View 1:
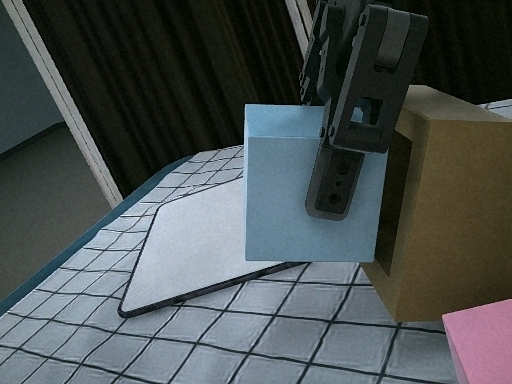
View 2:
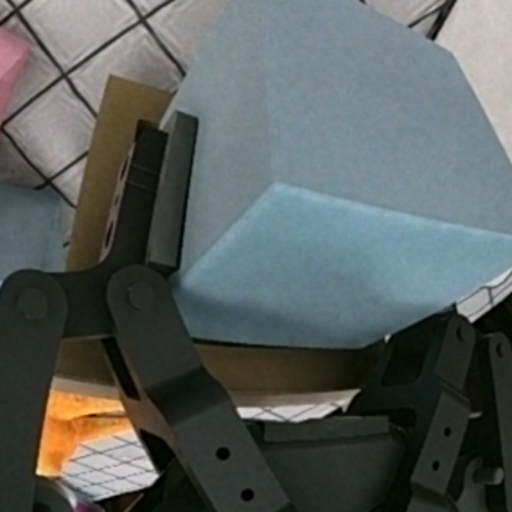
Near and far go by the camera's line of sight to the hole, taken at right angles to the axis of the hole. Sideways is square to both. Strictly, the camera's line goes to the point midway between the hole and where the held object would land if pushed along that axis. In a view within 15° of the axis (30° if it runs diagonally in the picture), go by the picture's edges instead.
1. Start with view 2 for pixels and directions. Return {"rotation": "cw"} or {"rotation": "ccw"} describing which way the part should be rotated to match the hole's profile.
{"rotation": "ccw"}
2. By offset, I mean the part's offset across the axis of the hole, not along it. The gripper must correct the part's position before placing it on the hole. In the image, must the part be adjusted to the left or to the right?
To the left
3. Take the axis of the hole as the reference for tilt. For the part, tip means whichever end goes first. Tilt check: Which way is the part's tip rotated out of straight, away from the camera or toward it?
The tip is rotated 3.5° toward the camera.
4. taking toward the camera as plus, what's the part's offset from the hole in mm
+1.1 mm
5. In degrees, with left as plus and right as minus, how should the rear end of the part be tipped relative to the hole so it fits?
+1.6°
